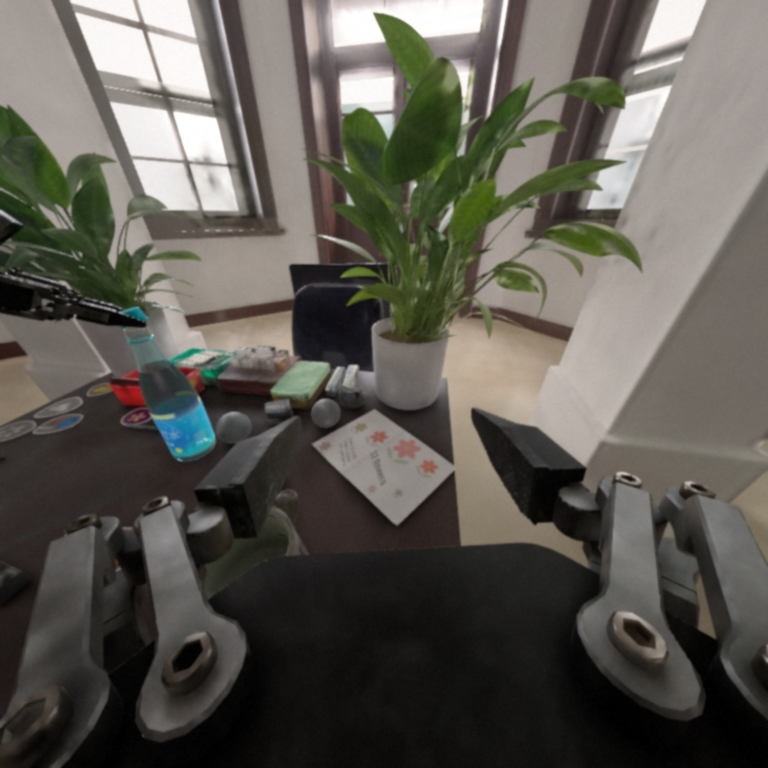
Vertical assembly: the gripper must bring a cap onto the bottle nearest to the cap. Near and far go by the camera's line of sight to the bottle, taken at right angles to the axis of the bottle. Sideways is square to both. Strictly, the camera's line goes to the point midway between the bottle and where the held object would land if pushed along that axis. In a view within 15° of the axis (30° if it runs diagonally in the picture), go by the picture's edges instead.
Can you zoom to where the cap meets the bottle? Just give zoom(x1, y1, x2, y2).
zoom(90, 270, 190, 370)
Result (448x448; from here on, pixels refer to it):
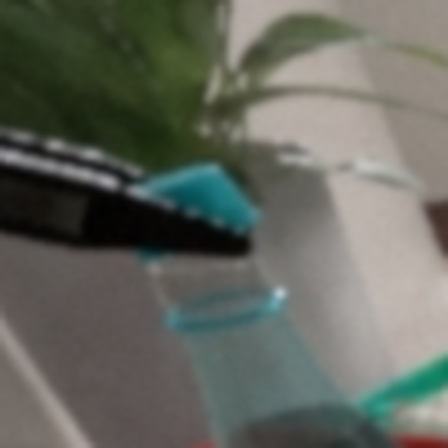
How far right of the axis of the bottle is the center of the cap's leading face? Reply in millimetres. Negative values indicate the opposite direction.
2.8
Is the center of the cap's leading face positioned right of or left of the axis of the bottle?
Right
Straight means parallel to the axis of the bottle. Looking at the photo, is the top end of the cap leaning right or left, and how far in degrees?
Left, 11°
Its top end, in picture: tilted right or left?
left
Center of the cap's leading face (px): (202, 238)
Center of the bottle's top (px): (200, 260)
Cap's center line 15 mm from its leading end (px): (163, 191)
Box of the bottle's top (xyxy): [148, 246, 250, 274]
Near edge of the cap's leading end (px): (205, 246)
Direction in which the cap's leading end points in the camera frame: [0.21, 0.79, 0.57]
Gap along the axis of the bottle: 6.1 mm
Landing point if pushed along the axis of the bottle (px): (212, 258)
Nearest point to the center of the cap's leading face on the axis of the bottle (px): (190, 240)
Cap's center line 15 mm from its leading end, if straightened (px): (176, 189)
